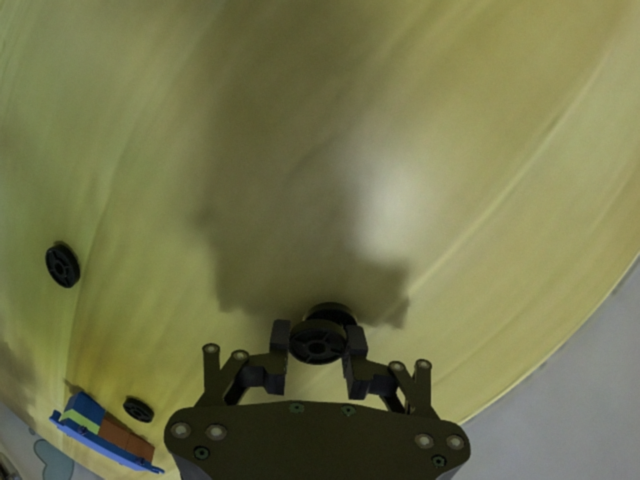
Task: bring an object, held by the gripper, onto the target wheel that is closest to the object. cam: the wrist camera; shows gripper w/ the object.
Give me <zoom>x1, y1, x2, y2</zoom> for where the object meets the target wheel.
<zoom>250, 270, 380, 400</zoom>
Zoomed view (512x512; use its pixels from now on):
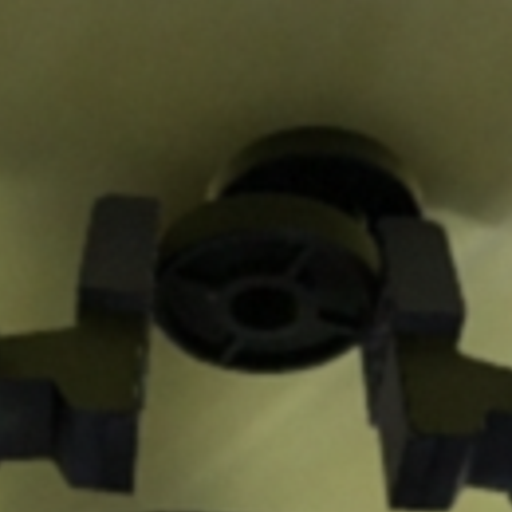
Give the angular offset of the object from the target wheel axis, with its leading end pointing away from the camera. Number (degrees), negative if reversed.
-7
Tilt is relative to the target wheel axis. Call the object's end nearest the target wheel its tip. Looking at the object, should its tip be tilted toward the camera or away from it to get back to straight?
away
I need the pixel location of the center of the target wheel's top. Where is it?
x=315, y=241
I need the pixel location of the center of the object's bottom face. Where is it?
x=265, y=269
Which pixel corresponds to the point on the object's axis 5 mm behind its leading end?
x=265, y=301
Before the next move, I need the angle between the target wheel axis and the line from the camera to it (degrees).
41°
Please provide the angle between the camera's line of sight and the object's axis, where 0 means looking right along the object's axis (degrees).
49°
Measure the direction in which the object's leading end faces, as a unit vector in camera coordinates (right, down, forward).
[0.00, -0.50, 0.86]
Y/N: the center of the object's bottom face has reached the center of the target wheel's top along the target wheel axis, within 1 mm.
No
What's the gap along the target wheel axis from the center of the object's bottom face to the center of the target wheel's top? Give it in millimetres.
5.3 mm
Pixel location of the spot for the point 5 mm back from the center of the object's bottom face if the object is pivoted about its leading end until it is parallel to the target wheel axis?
x=265, y=297
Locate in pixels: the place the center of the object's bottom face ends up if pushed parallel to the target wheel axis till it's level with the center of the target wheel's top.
x=266, y=240
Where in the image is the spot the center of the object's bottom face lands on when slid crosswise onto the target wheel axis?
x=316, y=270
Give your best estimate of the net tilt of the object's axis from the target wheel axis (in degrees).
7°
